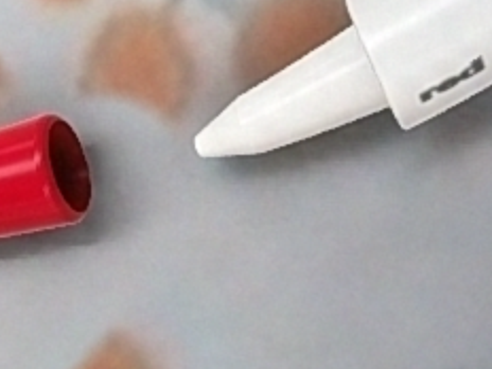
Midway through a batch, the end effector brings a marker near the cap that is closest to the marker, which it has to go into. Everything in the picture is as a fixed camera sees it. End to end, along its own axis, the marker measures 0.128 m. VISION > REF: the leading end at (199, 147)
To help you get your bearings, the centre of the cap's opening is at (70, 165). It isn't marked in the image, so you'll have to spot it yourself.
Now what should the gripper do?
Swing the marker's back end 5° toward the bottom of the picture and 15° to the far side, pivoting on its leading end. Shift the marker 2.6 mm toward the top of the picture. Then push it straight in.

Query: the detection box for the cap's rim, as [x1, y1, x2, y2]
[48, 120, 90, 212]

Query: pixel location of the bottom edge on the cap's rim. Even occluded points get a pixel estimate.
(82, 212)

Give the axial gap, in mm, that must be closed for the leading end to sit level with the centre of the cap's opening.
17.9 mm

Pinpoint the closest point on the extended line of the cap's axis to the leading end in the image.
(192, 129)

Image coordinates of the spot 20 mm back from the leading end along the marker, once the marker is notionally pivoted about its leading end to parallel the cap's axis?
(339, 96)
